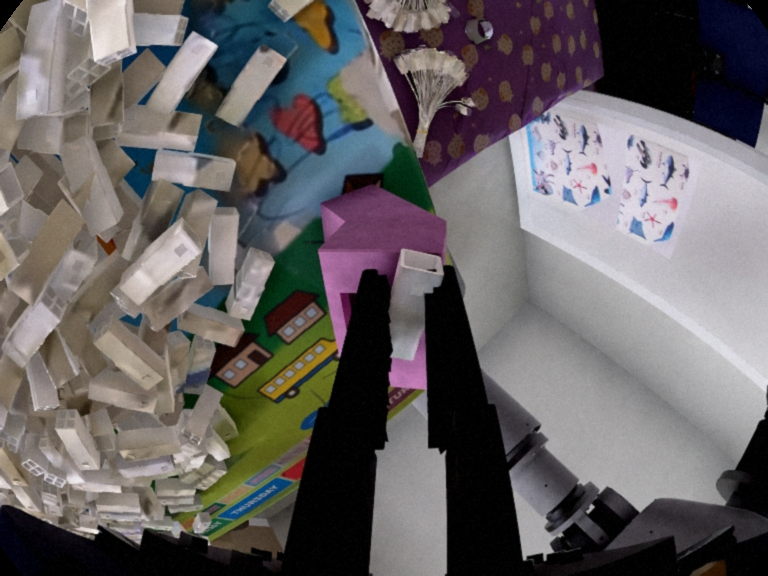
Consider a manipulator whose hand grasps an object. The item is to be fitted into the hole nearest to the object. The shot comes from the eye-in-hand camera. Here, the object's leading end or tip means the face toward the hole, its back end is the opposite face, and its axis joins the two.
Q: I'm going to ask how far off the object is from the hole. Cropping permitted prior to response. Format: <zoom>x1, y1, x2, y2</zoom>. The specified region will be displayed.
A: <zoom>220, 110, 540, 430</zoom>
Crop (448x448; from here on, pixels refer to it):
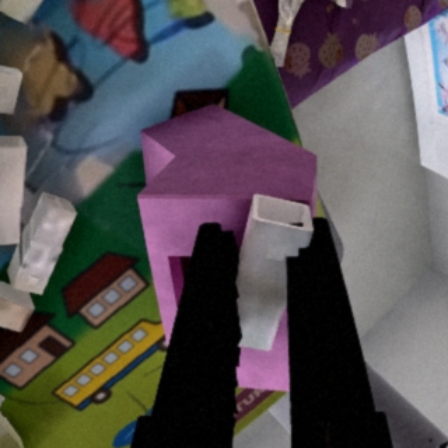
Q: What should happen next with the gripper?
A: Tilt the object's back end 8 degrees to the left, pivoting on its leading end. Turn it 16 degrees anticlockwise, as seen from its back end. Move the object 7 mm to the left and 21 mm further from the camera. Then guide it straight in.
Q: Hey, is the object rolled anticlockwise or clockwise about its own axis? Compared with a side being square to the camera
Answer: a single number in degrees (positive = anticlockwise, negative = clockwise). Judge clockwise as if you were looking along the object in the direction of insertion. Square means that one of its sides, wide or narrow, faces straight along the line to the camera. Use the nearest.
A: -13
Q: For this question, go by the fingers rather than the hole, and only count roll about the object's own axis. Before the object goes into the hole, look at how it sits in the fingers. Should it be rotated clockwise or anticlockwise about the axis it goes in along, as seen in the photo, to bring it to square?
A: It should be rotated anticlockwise.
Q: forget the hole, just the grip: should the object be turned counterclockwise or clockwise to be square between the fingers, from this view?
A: counterclockwise
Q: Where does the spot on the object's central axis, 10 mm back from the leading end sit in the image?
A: (263, 294)
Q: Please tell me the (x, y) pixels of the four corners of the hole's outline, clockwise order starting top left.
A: (167, 255), (232, 258), (242, 367), (187, 361)
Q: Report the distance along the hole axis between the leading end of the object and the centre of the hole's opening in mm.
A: 4 mm
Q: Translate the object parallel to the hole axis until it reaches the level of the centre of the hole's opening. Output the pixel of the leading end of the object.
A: (267, 251)
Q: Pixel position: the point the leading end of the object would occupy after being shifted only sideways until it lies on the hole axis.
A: (202, 327)
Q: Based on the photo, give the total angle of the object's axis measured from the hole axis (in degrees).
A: 8 degrees
